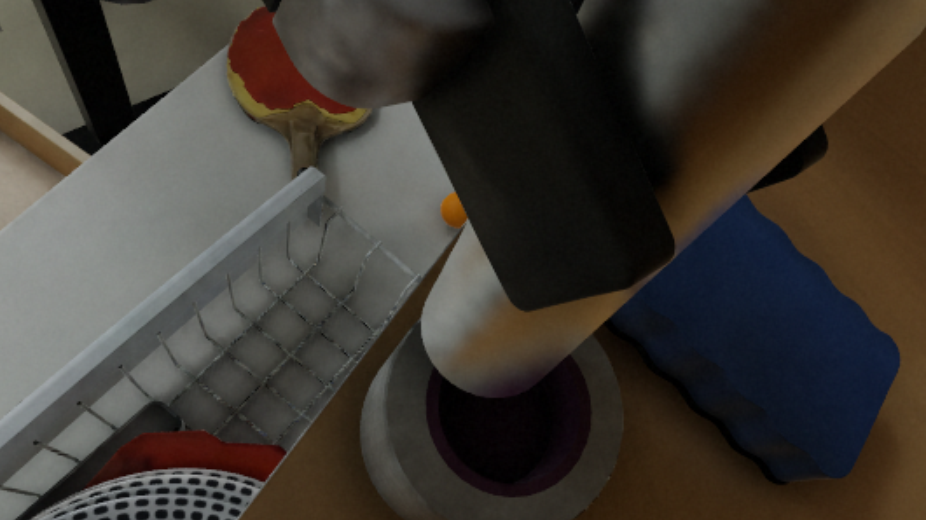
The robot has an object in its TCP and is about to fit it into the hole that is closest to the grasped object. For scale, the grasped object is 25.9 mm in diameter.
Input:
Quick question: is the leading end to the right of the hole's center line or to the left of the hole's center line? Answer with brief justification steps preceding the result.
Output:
Leading end at (486, 335), hole at (512, 406)
Gap along the axis ≈ 10.1 mm
Pushed straight in, it lands at (471, 348)
Its miss has a component of 41.9 px left
Scale that way ≈ 4.76 px/mm
Offset = 41.9 / 4.76 = 8.8 mm
Answer: left
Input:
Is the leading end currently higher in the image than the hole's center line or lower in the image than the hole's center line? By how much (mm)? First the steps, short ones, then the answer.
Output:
Leading end at (486, 335), hole at (512, 406)
Gap along the axis ≈ 10.1 mm
Pushed straight in, it lands at (471, 348)
Its miss has a component of 54.4 px toward the top of the picture
Scale that way ≈ 4.88 px/mm
Offset = 54.4 / 4.88 = 11.1 mm
Answer: 11.1 mm higher
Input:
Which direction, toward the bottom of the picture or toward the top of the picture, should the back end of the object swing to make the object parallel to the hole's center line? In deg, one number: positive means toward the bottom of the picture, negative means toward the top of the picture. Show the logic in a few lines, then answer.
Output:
Leading end at (486, 335)
50 mm back along its center line: (610, 175)
If it were straight, that would be at (612, 226)
The difference has a component of 53.9 px toward the top of the picture
At about 7.28 px/mm, that's 53.9 / 7.28 = 7.4 mm
Its back end leans asin(7.4 / 50) = 9° that way, so its leading end points toward the bottom of the picture
Answer: 9
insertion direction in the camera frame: [-0.36, 0.30, 0.88]
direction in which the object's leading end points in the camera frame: [-0.37, 0.44, 0.82]
